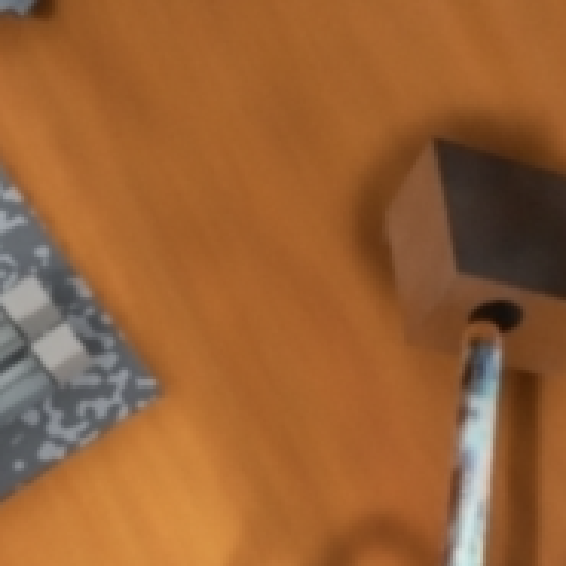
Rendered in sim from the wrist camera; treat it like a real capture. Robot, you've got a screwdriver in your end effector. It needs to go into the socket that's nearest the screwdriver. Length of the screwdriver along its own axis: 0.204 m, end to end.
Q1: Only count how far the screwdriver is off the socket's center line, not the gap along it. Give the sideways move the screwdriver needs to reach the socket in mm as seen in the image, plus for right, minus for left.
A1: +3 mm

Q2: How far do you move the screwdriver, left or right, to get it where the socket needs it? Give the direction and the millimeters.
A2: 3 mm right

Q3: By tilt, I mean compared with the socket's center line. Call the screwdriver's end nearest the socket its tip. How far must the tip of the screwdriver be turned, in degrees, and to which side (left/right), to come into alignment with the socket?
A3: 10.4 degrees, left

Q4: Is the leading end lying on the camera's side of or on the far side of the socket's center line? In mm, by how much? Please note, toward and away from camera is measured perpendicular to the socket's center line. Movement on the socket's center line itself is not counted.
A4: camera's side, 10 mm

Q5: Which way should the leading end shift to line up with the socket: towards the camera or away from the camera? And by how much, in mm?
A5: away, 10 mm

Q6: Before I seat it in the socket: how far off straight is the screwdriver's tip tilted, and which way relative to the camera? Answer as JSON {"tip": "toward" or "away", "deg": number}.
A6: {"tip": "toward", "deg": 2.3}

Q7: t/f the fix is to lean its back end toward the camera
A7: true

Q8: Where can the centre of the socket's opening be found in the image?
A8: [496, 317]

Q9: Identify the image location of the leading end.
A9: [482, 329]

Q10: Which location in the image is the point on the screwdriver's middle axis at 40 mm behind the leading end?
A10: [475, 531]

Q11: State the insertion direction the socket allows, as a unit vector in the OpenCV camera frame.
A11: [-0.16, -0.85, 0.49]

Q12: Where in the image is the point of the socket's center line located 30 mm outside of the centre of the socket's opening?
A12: [521, 450]

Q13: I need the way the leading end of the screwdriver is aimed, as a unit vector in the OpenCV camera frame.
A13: [0.02, -0.89, 0.45]

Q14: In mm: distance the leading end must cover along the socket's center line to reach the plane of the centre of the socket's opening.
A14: 10 mm

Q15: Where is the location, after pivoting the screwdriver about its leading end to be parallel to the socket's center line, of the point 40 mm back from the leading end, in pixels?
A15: [518, 522]

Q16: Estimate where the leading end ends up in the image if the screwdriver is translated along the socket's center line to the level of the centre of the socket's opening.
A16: [475, 287]

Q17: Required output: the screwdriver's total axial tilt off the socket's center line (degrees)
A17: 10.6°
